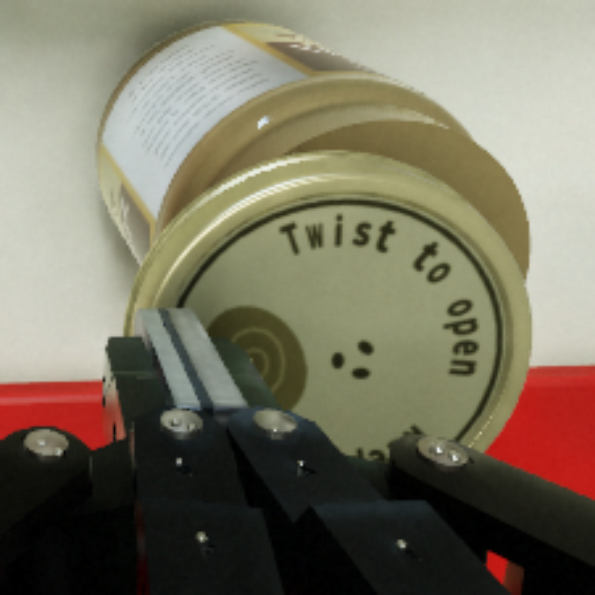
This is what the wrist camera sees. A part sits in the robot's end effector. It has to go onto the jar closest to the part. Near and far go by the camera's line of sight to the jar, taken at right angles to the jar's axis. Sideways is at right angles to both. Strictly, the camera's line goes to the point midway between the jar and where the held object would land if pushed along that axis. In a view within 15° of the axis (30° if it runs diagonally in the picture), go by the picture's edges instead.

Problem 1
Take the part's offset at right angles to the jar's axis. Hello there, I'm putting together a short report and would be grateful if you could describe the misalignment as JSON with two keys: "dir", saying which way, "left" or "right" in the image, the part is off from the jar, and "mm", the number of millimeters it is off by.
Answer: {"dir": "left", "mm": 14.4}

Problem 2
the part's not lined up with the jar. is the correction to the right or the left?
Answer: to the right

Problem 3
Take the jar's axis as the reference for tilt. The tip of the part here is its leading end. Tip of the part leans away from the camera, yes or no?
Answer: Yes

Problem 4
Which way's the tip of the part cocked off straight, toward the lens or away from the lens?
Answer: Away

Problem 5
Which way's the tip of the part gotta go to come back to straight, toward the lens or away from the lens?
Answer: Toward
